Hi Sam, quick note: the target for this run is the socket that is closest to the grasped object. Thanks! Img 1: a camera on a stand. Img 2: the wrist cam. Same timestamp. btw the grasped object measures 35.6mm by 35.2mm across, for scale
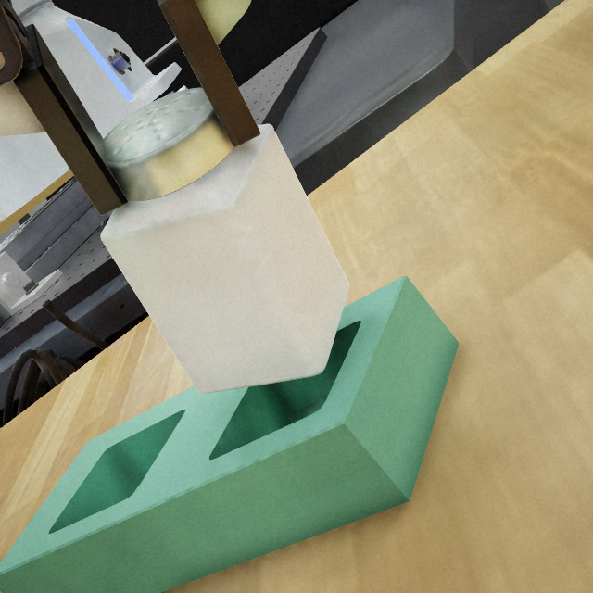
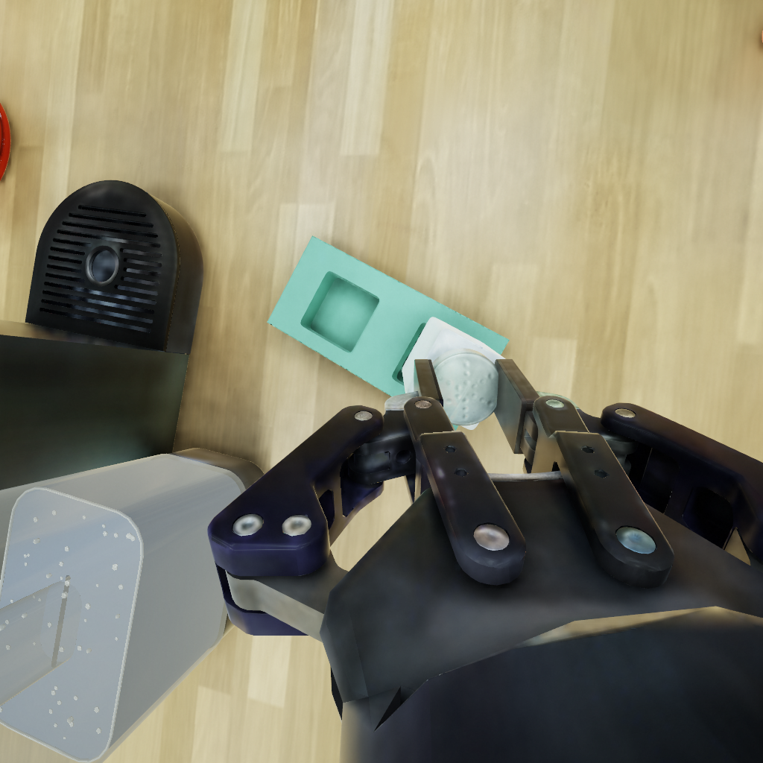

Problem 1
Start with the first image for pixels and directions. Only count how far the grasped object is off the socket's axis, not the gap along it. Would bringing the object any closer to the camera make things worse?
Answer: No

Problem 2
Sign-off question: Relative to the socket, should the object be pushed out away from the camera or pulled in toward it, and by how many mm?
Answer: In toward the camera, 2.8 mm

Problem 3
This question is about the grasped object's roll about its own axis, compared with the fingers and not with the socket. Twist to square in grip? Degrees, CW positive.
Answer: -28°

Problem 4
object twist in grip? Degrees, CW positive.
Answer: +28°

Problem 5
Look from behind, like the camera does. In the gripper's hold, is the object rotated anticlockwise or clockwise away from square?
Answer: It's rotated clockwise by 28 degrees.

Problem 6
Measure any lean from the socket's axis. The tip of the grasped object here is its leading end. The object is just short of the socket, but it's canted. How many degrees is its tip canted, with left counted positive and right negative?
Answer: +9°

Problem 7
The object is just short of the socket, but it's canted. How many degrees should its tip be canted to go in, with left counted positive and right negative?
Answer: -9°

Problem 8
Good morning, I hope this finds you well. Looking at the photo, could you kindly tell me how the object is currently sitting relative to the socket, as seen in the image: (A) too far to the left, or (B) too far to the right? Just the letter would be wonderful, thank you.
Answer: B

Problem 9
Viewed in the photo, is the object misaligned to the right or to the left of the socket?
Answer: Right

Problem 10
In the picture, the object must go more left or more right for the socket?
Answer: More left

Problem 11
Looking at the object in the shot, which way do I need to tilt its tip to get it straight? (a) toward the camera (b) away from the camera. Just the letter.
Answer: a

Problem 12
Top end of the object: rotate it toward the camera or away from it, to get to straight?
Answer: Away
